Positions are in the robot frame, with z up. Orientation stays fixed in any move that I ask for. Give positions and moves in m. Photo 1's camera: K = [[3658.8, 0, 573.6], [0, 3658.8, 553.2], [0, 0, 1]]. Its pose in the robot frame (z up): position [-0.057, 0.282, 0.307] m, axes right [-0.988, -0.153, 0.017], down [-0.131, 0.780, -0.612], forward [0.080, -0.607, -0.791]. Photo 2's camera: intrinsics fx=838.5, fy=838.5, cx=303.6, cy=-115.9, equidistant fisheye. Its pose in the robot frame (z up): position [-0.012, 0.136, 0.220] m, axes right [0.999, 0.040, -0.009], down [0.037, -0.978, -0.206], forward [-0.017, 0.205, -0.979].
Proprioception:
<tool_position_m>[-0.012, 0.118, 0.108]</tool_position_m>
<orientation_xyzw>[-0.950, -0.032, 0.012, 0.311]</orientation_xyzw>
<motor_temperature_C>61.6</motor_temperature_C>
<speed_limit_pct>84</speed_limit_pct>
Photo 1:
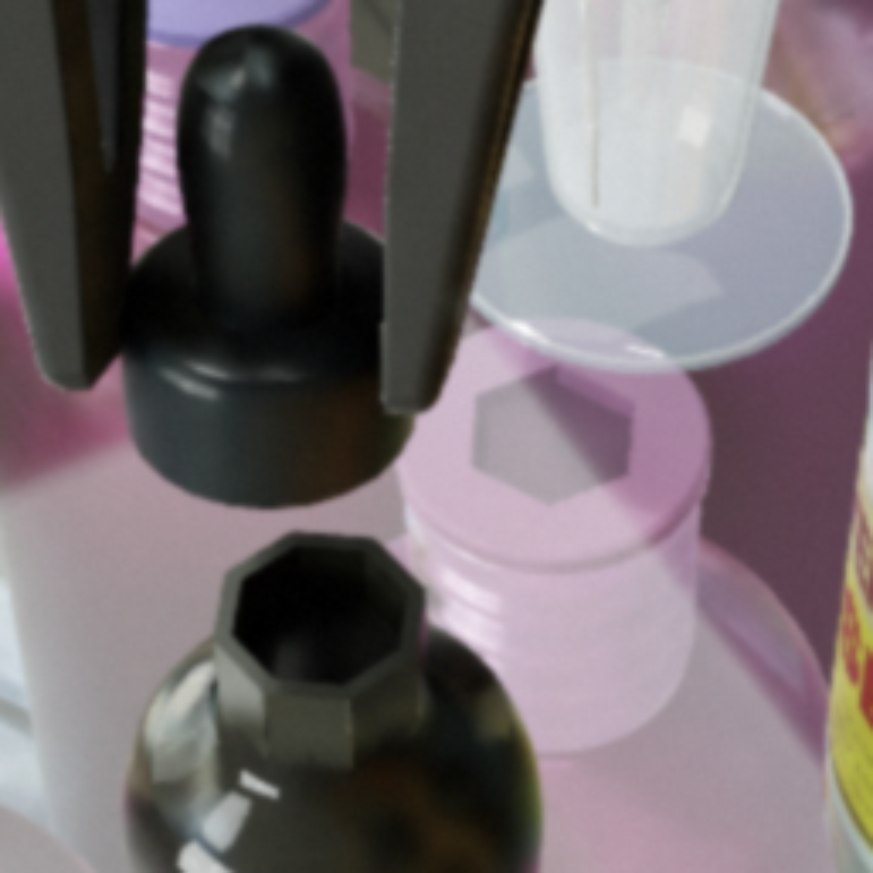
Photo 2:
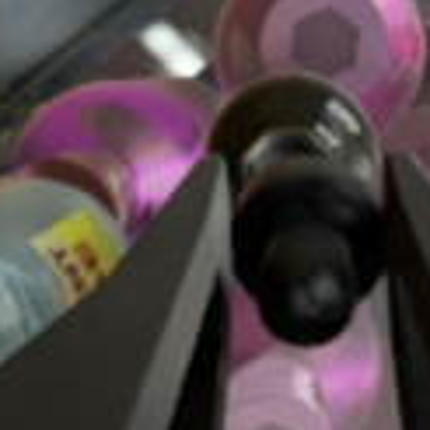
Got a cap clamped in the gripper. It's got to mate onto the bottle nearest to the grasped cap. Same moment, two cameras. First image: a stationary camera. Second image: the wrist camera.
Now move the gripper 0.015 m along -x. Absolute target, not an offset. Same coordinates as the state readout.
[-0.027, 0.118, 0.108]
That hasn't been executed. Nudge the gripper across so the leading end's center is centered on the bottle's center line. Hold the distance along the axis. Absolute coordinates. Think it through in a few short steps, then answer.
Now at [-0.012, 0.118, 0.108]
Move by [-0.004, 0.004, 0.000]
x: -0.012 - 0.004 = -0.016
y: 0.118 + 0.004 = 0.122
z: 0.108 + 0.000 = 0.108
So: [-0.016, 0.122, 0.108]
